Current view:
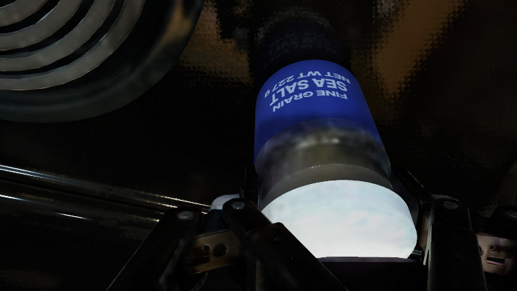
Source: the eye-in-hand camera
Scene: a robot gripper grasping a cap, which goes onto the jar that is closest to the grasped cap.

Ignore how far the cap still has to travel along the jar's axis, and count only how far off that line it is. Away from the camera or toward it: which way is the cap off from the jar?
away
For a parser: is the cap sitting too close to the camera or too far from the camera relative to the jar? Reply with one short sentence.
It is too far from the camera.
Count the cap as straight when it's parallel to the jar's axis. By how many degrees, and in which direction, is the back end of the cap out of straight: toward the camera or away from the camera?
3°, away from the camera
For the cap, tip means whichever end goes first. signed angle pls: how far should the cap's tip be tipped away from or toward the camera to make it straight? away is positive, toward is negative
+3°
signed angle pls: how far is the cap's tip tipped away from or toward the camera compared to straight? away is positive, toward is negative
-3°
